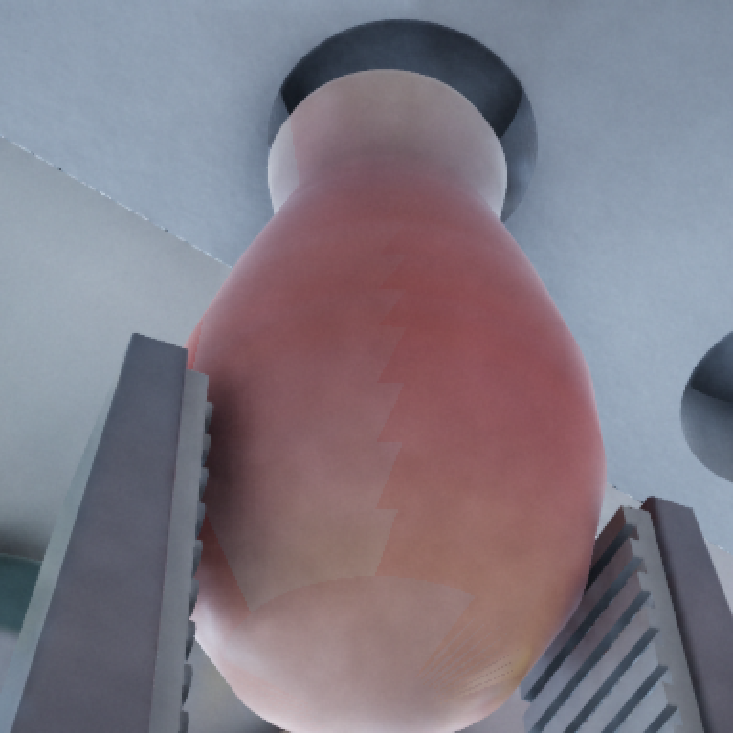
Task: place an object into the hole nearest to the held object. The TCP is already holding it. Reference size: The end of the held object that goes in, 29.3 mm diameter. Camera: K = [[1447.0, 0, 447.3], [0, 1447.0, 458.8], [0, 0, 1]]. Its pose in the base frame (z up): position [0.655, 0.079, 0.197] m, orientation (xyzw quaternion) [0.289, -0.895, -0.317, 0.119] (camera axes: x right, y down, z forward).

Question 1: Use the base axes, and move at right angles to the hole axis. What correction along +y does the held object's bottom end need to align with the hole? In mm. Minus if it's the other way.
-1.0
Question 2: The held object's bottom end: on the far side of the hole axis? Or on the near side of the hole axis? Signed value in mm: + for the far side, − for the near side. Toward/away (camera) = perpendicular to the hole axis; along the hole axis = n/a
-0.1
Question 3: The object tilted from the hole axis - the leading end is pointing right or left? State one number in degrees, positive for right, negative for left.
+1
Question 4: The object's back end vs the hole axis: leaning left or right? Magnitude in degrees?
Left, 1 degree
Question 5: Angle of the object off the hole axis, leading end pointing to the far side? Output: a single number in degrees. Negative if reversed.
-8
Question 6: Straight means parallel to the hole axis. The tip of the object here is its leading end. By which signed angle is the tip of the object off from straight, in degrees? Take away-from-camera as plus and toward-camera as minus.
-8°
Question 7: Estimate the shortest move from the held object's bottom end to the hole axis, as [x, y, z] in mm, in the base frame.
[-1.5, -1.0, 0.0]
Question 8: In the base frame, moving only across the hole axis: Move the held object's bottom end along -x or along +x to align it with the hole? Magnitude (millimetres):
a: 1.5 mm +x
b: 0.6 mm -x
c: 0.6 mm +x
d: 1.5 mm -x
d
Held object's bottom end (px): (388, 164)
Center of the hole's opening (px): (403, 148)
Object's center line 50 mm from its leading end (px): (381, 483)
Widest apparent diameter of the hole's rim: 270 px
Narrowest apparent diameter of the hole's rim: 242 px
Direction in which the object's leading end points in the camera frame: [-0.02, -0.74, 0.67]
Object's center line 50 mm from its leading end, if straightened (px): (386, 427)
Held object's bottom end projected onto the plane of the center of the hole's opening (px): (388, 147)
